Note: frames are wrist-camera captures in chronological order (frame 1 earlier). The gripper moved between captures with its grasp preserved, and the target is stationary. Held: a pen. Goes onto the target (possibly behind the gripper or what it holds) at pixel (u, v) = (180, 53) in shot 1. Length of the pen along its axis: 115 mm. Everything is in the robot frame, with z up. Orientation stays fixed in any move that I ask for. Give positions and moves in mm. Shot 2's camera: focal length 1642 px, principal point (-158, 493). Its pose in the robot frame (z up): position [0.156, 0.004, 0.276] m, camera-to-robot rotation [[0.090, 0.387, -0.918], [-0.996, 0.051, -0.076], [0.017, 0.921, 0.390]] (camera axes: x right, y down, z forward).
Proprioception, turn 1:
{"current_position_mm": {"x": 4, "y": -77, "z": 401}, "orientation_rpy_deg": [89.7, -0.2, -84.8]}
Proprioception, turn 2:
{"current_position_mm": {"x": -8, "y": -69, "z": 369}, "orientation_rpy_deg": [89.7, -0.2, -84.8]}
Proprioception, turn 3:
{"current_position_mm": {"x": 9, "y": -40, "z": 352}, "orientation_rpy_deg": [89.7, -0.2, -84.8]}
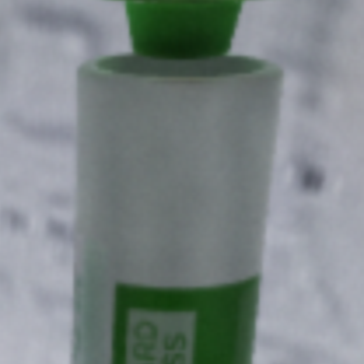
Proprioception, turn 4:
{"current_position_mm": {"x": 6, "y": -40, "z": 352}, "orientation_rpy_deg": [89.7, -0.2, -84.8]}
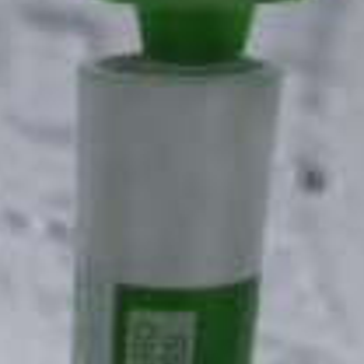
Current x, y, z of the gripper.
{"x": 6, "y": -40, "z": 352}
